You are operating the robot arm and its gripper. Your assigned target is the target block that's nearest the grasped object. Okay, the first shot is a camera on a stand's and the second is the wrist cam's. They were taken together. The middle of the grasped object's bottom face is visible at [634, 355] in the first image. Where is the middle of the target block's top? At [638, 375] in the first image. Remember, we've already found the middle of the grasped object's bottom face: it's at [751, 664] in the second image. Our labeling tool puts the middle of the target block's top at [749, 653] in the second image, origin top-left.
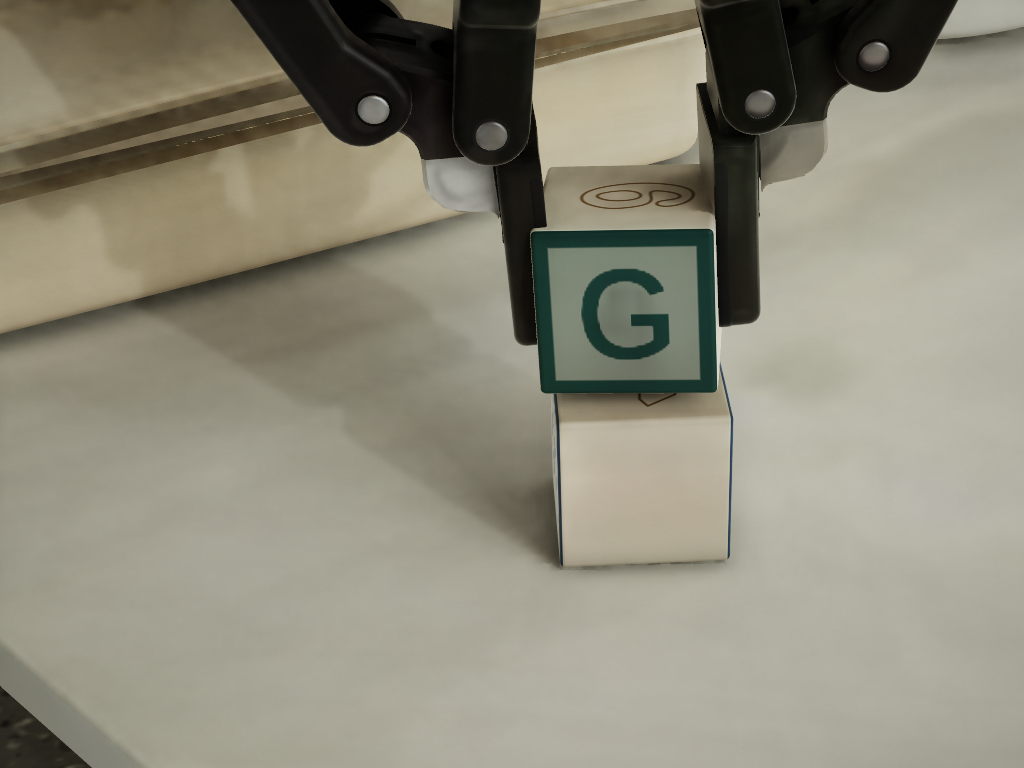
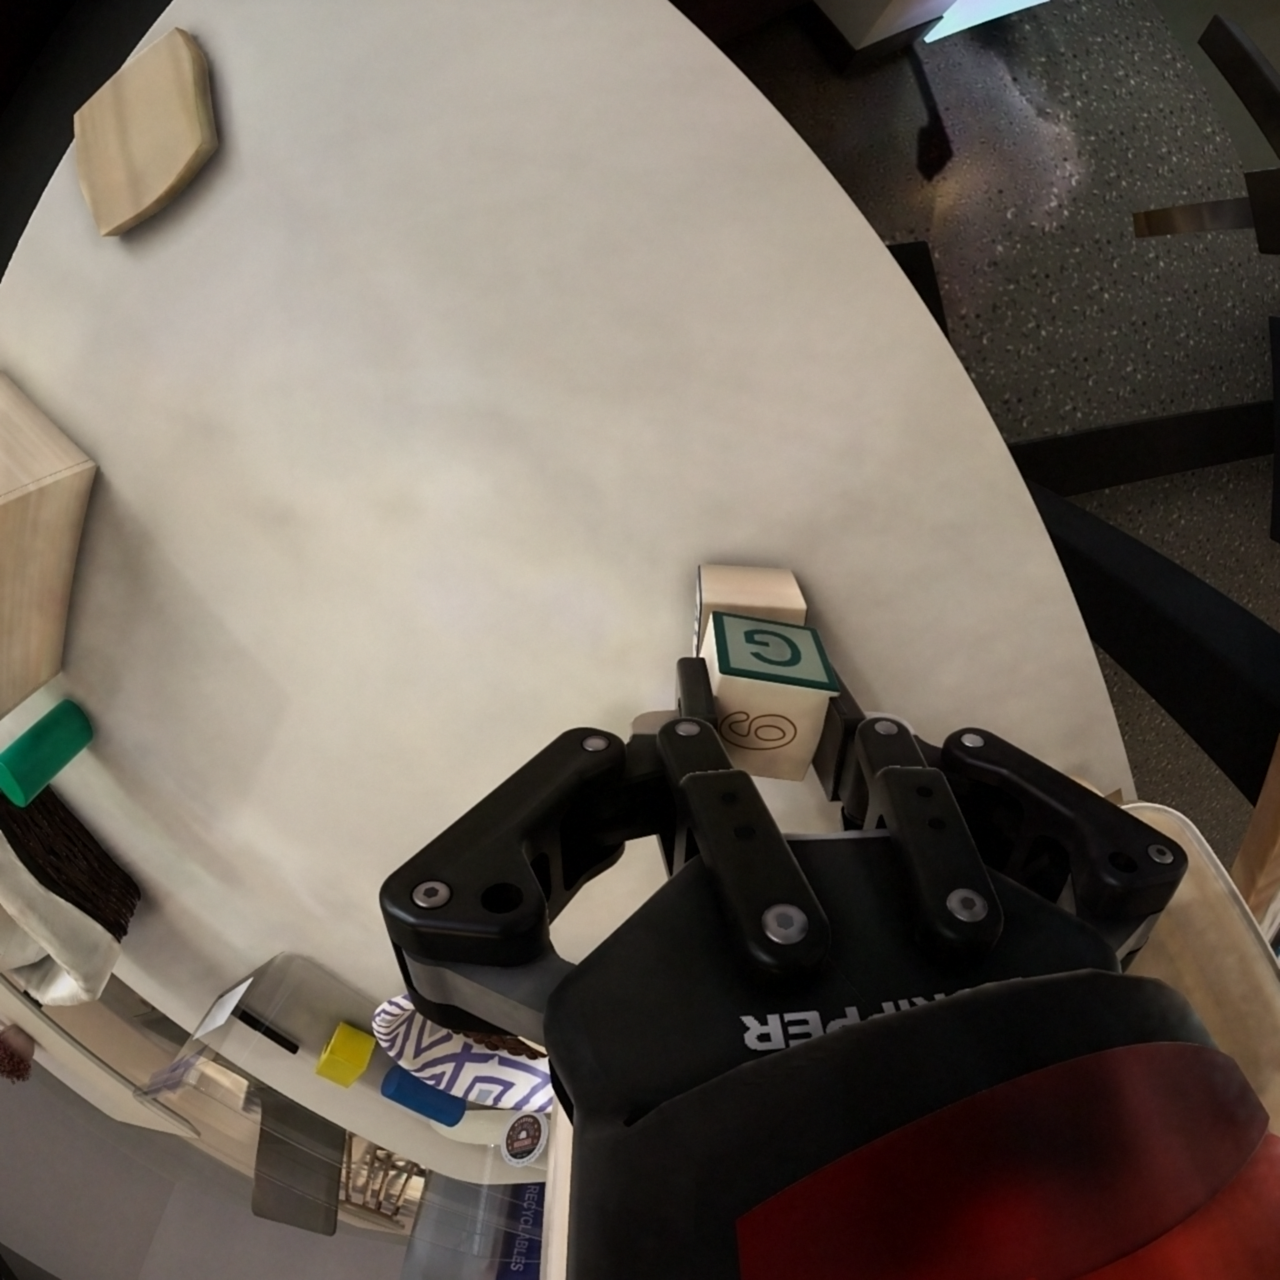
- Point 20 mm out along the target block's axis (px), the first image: [637, 273]
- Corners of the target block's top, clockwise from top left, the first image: [547, 336], [715, 329], [735, 417], [555, 425]
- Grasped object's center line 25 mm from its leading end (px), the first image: [628, 223]
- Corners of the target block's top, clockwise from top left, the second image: [699, 600], [809, 607], [794, 700], [692, 695]
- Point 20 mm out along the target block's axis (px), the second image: [756, 690]
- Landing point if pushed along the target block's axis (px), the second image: [750, 659]
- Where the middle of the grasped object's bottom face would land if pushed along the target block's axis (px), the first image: [634, 370]

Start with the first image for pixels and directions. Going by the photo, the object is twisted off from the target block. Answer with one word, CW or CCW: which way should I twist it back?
CCW

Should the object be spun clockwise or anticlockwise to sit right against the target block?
anticlockwise

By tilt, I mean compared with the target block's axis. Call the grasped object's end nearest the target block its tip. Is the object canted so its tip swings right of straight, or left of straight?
Right

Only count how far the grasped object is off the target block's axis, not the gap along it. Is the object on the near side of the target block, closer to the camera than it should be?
No

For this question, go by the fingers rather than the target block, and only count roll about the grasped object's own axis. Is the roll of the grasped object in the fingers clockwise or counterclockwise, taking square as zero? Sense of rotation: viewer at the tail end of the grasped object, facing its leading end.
Clockwise

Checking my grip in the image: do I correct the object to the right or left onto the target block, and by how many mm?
Right, 1 mm

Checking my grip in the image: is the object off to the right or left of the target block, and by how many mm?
Left, 1 mm

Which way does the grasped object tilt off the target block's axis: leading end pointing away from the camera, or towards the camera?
Towards

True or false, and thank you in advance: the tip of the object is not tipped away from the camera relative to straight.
True

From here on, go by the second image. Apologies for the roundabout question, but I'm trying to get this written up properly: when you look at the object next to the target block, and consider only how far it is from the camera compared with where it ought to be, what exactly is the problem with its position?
It's too far from the camera

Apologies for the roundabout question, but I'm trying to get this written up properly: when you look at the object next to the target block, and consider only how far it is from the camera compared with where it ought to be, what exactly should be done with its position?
Move it closer to the camera
